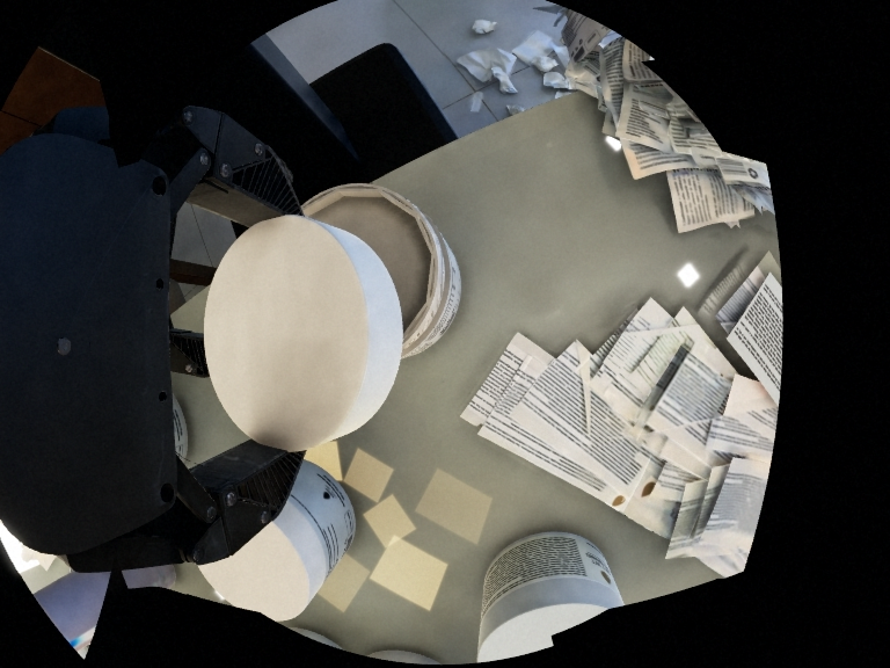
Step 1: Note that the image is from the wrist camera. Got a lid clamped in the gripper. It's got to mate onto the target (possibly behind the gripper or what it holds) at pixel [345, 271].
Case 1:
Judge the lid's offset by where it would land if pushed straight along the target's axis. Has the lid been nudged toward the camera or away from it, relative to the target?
Away from it
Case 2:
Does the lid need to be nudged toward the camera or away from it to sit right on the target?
Toward it
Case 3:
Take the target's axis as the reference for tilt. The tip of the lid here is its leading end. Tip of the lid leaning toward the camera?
Yes
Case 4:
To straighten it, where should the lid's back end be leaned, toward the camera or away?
It should be leaned toward the camera.
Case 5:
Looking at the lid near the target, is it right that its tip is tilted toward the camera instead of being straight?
Yes
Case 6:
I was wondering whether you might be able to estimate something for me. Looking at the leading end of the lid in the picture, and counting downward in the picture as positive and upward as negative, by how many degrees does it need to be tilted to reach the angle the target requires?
+2°
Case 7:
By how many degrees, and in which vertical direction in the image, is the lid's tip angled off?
2° up
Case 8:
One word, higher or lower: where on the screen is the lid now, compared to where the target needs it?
lower
